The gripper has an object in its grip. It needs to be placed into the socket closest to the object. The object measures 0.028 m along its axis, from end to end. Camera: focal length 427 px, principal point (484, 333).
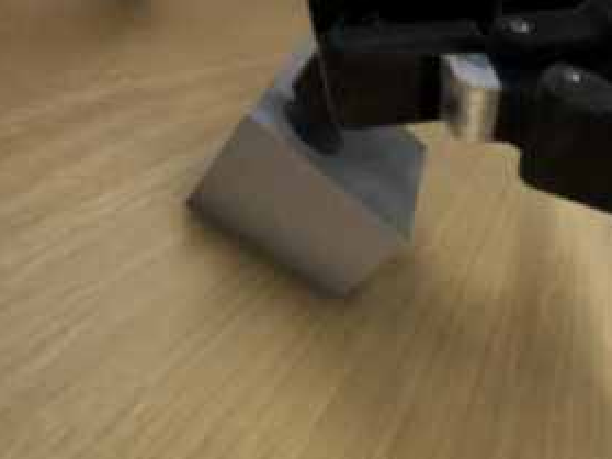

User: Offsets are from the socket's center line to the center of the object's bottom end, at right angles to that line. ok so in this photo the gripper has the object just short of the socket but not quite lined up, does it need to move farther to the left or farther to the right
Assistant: farther to the right
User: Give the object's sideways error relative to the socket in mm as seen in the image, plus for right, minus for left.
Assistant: -3 mm
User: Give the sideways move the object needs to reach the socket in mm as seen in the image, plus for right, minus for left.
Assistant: +3 mm
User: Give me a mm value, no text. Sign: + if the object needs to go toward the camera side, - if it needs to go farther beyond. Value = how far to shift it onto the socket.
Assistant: -3
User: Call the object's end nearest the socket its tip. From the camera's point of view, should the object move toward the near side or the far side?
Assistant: Toward the far side.
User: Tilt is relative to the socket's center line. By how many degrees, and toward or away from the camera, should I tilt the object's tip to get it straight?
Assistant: 5 degrees, away from the camera.
